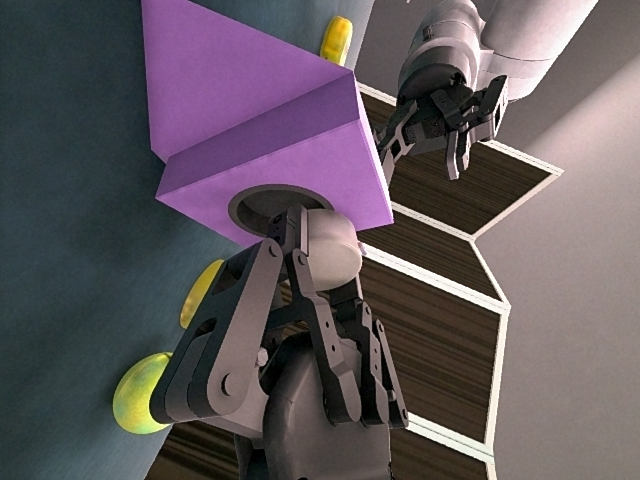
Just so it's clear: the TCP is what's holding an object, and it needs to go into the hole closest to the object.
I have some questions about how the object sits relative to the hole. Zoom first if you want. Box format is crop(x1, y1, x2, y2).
crop(140, 120, 380, 360)
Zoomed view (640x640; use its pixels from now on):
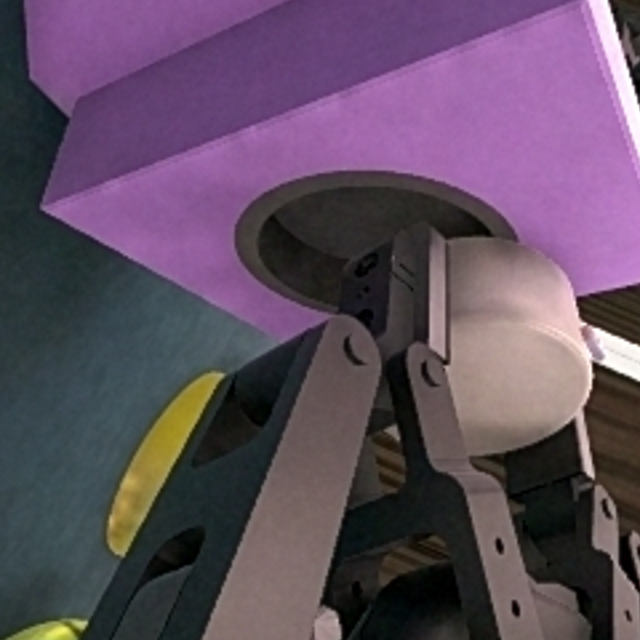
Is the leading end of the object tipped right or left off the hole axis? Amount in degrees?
2° left
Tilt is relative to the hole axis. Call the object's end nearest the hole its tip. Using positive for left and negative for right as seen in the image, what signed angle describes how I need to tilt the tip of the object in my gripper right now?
-2°
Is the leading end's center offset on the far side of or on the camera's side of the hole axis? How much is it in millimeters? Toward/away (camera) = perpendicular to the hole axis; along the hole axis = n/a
13.9 mm to the far side
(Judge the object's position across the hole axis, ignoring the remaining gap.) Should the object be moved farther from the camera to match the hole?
No
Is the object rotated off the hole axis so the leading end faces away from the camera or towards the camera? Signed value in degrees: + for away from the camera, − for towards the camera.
17
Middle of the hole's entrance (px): (381, 260)
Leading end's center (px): (471, 315)
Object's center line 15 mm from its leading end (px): (475, 359)
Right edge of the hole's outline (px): (499, 263)
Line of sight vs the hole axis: 59°
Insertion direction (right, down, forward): [-0.02, -0.90, 0.44]
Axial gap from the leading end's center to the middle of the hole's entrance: 8.0 mm
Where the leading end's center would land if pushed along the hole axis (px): (471, 289)
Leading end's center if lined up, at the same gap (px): (380, 288)
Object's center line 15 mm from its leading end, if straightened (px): (472, 368)
